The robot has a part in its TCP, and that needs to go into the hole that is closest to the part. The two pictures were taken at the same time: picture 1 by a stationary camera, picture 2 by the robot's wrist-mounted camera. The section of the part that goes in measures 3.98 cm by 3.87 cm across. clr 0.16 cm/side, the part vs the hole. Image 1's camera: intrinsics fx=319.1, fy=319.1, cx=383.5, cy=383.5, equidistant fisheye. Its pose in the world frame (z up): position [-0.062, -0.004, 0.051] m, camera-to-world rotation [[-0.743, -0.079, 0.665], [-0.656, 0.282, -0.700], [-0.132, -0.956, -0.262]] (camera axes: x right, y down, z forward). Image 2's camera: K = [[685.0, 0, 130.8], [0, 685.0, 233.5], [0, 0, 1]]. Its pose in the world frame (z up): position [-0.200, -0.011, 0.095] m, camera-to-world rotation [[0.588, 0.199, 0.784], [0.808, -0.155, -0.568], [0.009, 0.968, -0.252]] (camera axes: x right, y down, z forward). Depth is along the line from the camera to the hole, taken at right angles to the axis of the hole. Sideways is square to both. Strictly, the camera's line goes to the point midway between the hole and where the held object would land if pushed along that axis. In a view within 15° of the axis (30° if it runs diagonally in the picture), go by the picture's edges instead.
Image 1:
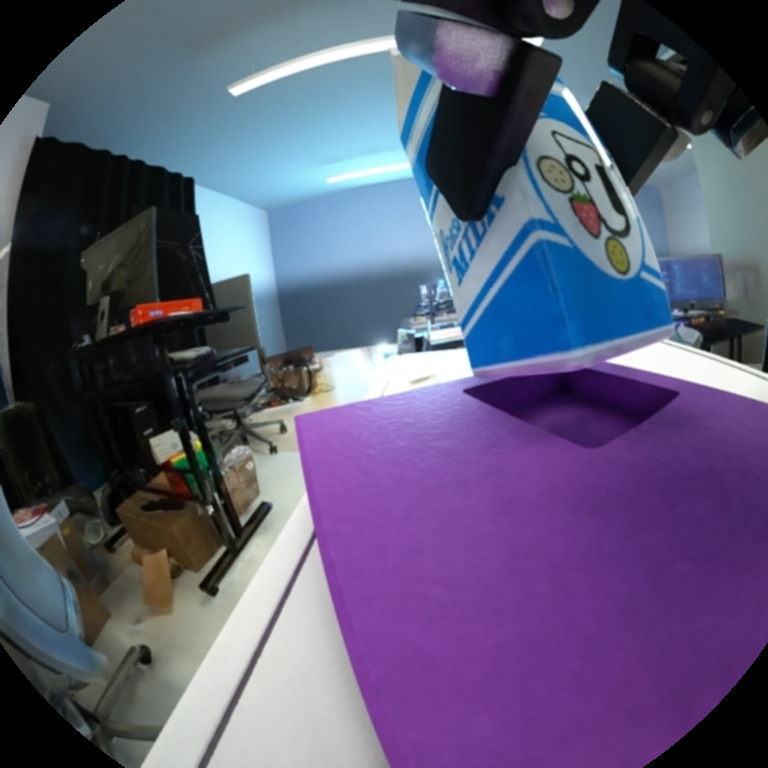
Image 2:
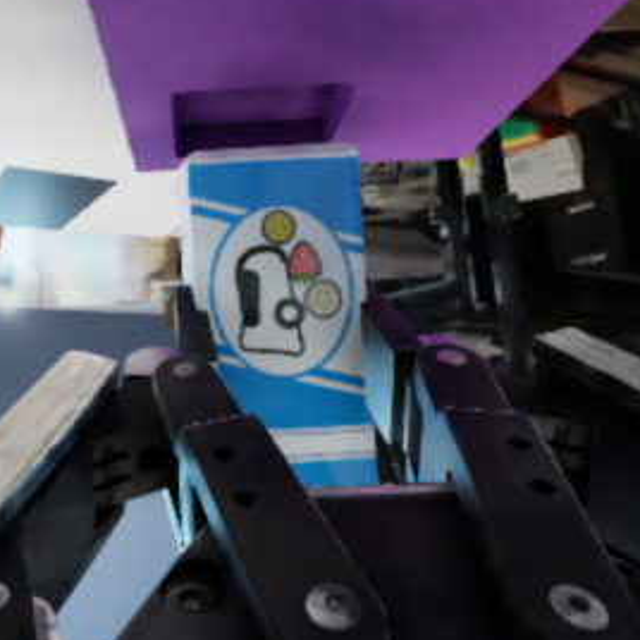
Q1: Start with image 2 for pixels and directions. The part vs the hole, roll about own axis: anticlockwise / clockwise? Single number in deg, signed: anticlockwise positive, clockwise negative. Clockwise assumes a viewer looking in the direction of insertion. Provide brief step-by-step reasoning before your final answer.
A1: Across its leading end, its midline runs from (181,159) to (332,150)
Matched to the hole, that would run from (181,160) to (334,149)
So it's rolled about 5° clockwise
Answer: -5
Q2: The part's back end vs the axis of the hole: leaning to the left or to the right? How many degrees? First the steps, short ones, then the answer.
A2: Leading end at (257,155)
50 mm back along its center line: (269,355)
If it were straight, that would be at (269,358)
The difference has a component of 0.3 px to the right
At about 4.23 px/mm, that's 0.3 / 4.23 = 0.1 mm
Its back end leans asin(0.1 / 50) = 0° that way
Answer: 0°
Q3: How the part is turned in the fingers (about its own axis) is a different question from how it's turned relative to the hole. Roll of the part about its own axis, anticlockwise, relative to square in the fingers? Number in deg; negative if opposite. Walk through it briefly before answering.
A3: Across its leading end, its midline runs from (181,159) to (332,150)
Square in the fingers, that would run from (181,160) to (333,150)
So it's rolled about 1° clockwise
Answer: -1
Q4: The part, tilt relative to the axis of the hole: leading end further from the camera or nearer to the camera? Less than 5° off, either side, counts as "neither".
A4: Nearer
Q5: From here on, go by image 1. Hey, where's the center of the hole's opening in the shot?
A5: (573,391)
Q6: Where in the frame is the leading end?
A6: (574,359)
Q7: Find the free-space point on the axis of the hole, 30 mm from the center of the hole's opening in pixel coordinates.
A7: (570,262)
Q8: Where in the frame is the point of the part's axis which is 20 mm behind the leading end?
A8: (552,276)
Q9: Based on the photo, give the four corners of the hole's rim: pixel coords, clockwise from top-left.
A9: (456,390), (563,362), (683,392), (592,453)
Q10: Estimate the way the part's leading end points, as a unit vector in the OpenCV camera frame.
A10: [0.23, 0.97, 0.02]
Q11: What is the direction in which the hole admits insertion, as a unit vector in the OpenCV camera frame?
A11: [0.13, 0.96, 0.26]
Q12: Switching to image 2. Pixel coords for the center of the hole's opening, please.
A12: (256,125)
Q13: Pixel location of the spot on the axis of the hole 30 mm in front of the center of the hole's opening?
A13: (262,241)
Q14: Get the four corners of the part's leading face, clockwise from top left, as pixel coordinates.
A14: (188,151), (358,140), (312,158), (176,167)
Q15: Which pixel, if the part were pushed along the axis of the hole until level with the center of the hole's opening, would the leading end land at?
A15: (255,126)
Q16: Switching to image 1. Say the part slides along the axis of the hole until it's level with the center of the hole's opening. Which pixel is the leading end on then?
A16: (573,391)
